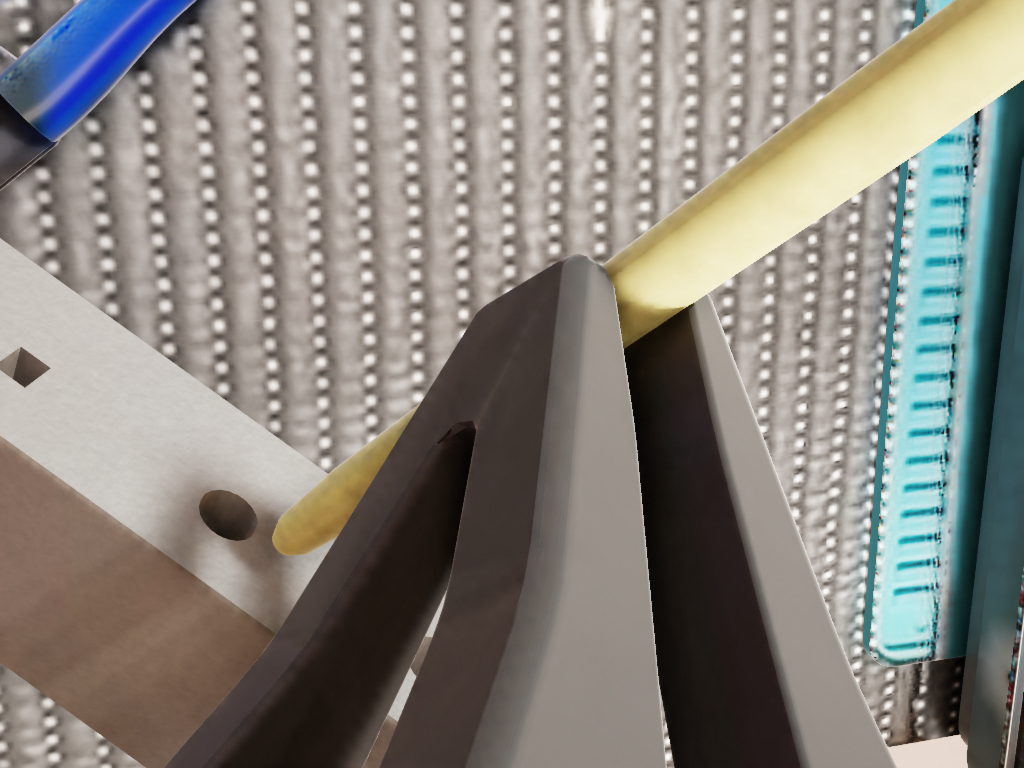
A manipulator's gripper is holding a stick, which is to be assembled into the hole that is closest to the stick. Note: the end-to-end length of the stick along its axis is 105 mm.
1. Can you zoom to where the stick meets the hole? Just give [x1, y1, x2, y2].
[60, 320, 440, 700]
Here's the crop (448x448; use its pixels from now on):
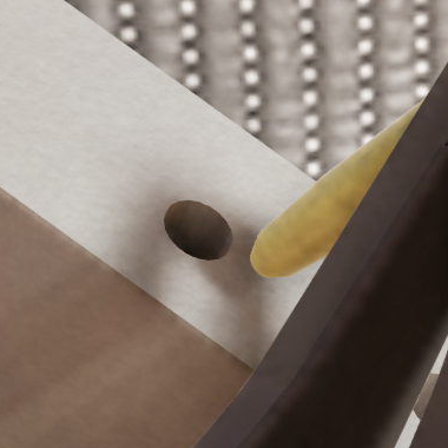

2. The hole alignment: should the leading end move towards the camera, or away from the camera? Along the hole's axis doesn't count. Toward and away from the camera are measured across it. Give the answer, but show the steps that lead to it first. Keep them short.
Leading end at (264, 262), hole at (198, 229)
Gap along the axis ≈ 6.3 mm
Pushed straight in, it lands at (244, 296)
Its miss has a component of 38.8 px towards the camera
Scale that way ≈ 8.39 px/mm
Offset = 38.8 / 8.39 = 4.6 mm
So: away

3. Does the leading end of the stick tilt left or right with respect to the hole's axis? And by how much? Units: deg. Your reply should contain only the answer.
13 deg left

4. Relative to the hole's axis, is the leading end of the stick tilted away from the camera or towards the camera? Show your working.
Leading end at (264, 262)
10 mm back along its center line: (314, 226)
If it were straight, that would be at (298, 204)
The difference has a component of 9.9 px towards the camera
At about 8.72 px/mm, that's 9.9 / 8.72 = 1.1 mm
Its back end leans asin(1.1 / 10) = 6° that way, so its leading end points away from the camera
So: away

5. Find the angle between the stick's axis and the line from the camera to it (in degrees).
33

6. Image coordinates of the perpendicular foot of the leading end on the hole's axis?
(216, 194)
